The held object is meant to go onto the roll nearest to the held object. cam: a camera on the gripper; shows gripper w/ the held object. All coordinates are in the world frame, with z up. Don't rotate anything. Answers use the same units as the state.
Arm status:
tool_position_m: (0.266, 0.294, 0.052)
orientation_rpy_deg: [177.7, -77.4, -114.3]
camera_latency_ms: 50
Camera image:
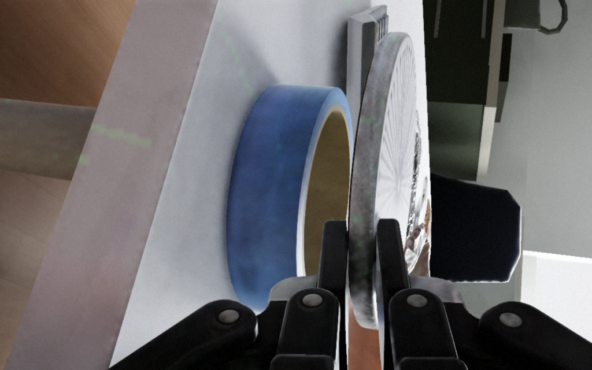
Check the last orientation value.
[177.7, -77.4, -114.3]
